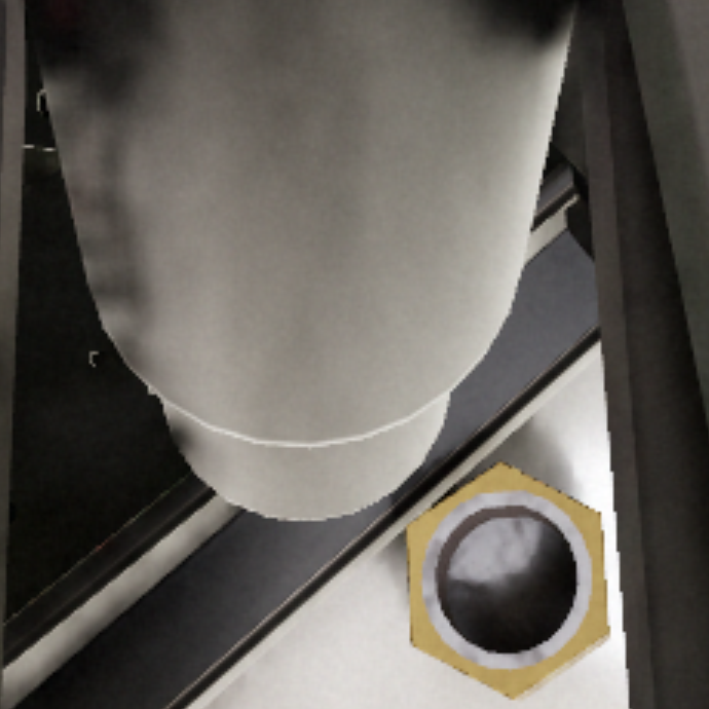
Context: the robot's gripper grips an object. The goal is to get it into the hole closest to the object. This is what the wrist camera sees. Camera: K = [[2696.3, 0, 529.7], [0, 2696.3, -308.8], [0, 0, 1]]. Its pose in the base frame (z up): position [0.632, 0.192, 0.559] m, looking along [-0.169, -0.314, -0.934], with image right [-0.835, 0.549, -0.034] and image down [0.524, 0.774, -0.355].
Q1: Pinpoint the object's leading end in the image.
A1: [306, 377]
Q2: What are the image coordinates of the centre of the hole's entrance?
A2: [506, 578]
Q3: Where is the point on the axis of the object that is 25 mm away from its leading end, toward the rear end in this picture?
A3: [306, 270]
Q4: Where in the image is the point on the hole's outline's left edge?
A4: [434, 578]
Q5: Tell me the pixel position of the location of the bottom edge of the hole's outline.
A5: [506, 654]
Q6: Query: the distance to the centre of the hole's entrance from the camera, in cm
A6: 51.6 cm
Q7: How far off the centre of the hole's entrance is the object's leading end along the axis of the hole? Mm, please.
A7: Hard to tell from nearly end-on: roughly 279 to 332 mm. A look from the side would settle it.
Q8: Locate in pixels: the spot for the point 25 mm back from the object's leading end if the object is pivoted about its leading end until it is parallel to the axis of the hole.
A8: [264, 333]
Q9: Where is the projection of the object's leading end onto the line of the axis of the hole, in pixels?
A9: [332, 378]
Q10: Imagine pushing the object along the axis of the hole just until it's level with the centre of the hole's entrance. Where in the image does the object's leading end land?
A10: [496, 578]
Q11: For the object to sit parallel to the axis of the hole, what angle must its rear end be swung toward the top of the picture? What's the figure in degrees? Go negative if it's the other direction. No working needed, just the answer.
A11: -10
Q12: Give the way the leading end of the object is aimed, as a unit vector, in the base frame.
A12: [0.18, 0.08, -0.98]
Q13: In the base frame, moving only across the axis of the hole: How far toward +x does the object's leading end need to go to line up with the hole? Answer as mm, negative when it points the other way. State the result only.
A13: -2
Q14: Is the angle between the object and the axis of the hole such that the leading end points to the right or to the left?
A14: left
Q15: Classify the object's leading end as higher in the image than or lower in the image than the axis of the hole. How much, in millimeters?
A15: 0 mm
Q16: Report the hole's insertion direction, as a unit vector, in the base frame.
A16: [0.00, 0.00, -1.00]
